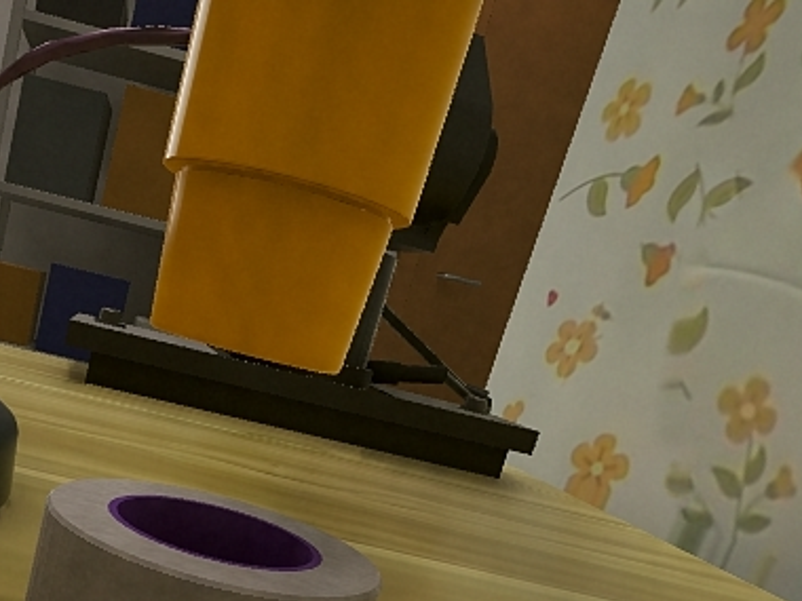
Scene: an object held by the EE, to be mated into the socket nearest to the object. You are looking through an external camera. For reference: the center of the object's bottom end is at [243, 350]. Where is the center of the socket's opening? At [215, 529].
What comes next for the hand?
Shift the object 2.2 mm to the right and 1.6 mm away from the viewer. Then slide it straight in.

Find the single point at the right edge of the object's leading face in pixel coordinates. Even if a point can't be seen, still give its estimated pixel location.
[339, 375]

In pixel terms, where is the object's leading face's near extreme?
[241, 354]

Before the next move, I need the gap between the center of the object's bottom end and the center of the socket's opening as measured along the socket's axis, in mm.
23.6

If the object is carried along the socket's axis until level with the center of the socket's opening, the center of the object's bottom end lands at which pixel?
[197, 528]
